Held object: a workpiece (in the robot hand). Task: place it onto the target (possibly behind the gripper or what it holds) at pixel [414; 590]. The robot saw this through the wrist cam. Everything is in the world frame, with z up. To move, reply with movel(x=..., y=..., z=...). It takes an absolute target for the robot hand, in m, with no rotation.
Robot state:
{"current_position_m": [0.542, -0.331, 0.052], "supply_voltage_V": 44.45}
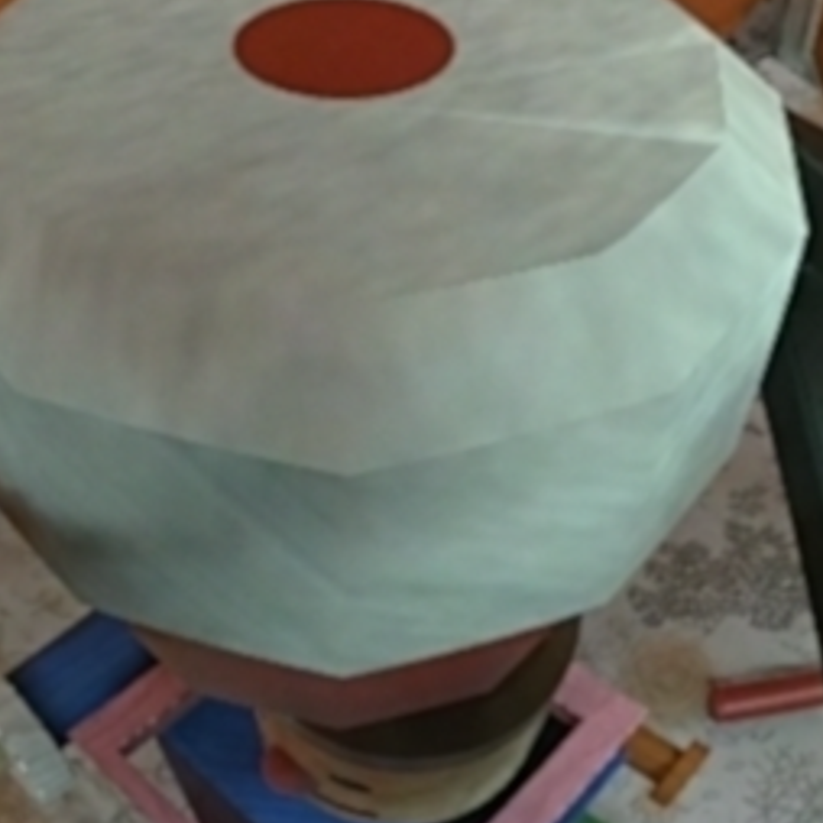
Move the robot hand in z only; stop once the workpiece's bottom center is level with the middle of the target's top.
movel(x=0.542, y=-0.331, z=0.028)
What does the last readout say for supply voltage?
44.45 V
